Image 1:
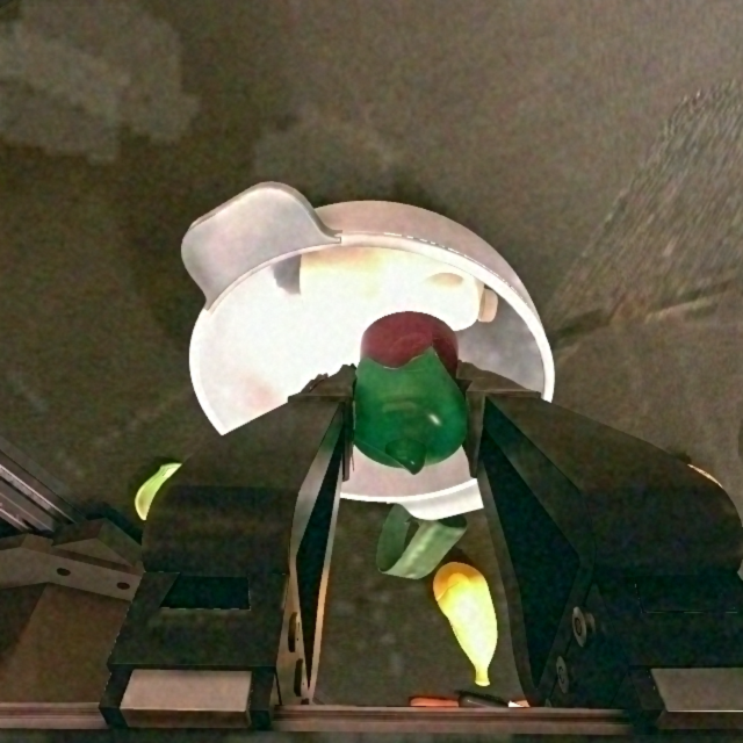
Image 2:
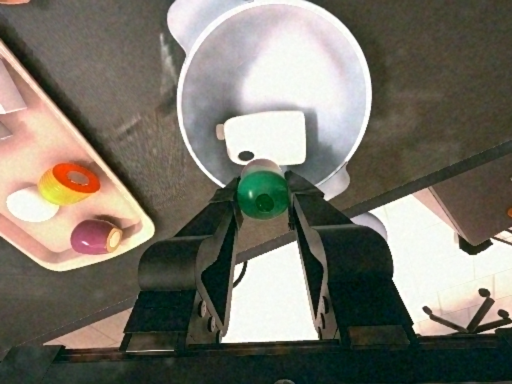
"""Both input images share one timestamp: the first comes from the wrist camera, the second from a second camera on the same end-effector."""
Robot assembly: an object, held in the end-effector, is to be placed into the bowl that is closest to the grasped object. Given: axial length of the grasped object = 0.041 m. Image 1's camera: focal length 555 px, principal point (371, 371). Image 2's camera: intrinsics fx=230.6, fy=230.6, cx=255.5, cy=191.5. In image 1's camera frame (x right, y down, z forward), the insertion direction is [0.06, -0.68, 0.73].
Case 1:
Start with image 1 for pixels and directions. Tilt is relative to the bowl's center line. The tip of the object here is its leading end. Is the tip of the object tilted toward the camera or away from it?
toward
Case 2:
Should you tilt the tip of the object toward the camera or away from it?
away
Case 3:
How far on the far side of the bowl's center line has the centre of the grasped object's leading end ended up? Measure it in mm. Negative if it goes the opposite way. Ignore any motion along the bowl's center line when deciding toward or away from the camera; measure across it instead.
-34.2
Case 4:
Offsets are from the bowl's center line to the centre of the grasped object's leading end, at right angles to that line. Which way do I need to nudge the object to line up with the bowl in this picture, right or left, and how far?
Left, 11.2 mm
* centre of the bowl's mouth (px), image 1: (368, 397)
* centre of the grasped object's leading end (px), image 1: (409, 345)
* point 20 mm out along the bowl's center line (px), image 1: (364, 443)
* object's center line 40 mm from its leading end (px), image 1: (407, 468)
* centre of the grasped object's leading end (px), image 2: (261, 177)
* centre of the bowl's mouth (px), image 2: (274, 119)
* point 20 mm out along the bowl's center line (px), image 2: (278, 127)
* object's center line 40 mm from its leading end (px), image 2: (264, 207)
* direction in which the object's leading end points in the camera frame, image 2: [-0.01, -0.43, 0.90]
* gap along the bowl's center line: 12.4 mm
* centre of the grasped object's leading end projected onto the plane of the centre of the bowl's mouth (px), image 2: (260, 169)
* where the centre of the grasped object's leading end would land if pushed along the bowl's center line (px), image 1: (409, 319)
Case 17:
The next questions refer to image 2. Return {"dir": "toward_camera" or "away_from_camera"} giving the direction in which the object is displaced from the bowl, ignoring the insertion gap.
{"dir": "away_from_camera"}
